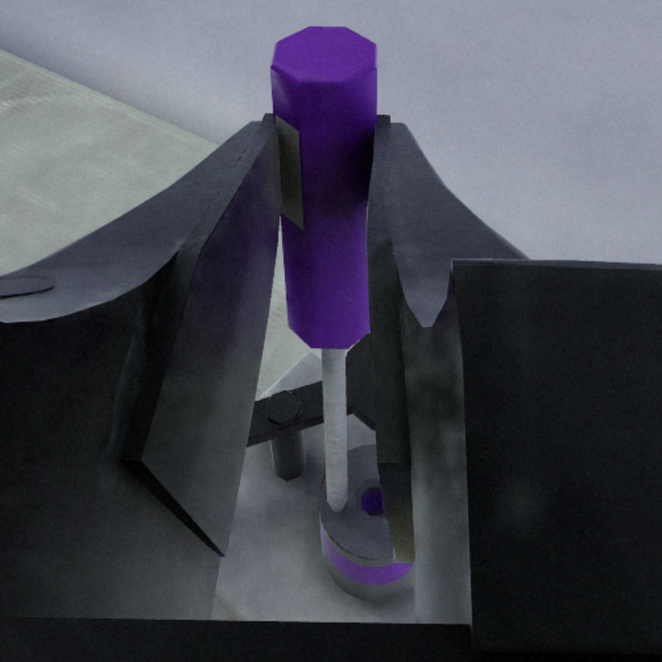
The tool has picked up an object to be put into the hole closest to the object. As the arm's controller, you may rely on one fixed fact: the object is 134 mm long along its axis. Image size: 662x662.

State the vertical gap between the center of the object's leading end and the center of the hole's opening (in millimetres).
0.9 mm
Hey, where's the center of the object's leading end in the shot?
(337, 506)
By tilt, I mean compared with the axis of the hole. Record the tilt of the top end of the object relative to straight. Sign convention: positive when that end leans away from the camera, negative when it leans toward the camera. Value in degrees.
4°
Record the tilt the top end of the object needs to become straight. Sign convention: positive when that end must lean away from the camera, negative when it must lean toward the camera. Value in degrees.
-4°
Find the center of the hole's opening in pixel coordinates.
(374, 498)
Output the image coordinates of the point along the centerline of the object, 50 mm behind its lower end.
(334, 378)
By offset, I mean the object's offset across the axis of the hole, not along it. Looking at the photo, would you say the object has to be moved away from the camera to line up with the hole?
Yes
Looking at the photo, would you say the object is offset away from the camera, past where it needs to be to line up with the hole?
No
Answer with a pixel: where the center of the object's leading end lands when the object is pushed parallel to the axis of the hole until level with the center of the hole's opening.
(337, 508)
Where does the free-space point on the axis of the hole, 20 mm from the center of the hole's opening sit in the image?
(375, 457)
